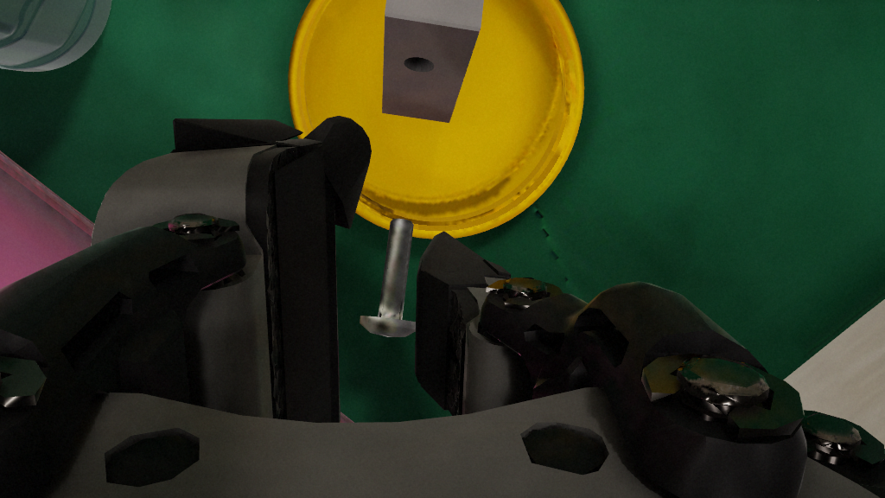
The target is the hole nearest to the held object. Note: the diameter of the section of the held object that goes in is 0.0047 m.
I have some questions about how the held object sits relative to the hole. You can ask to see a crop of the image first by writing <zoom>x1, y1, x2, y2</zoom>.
<zoom>110, 0, 560, 450</zoom>
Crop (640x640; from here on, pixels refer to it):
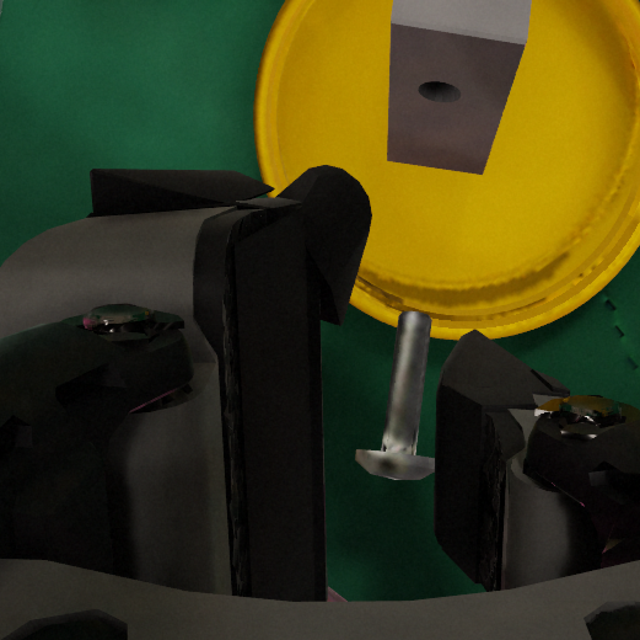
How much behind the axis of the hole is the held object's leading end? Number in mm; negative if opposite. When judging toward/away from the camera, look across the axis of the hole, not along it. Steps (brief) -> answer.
Leading end at [415, 314], hole at [439, 92]
Gap along the axis ≈ 33.0 mm
Pushed straight in, it lands at [442, 97]
Its miss has a component of 4.9 px away from the viewer
Scale that way ≈ 3.16 px/mm
Offset = 4.9 / 3.16 = 1.6 mm
Final answer: +1.6
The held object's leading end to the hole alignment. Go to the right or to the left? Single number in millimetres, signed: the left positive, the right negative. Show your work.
Leading end at [415, 314], hole at [439, 92]
Gap along the axis ≈ 33.0 mm
Pushed straight in, it lands at [442, 97]
Its miss has a component of 3.6 px to the right
Scale that way ≈ 6.81 px/mm
Offset = 3.6 / 6.81 = 0.5 mm
Final answer: +0.5
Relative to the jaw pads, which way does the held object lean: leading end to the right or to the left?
right
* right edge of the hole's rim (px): [461, 95]
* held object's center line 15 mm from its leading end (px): [402, 419]
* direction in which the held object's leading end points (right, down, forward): [0.11, -0.98, 0.16]
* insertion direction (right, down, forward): [0.11, -0.98, 0.17]
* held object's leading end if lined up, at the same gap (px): [412, 311]
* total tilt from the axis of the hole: 1 deg
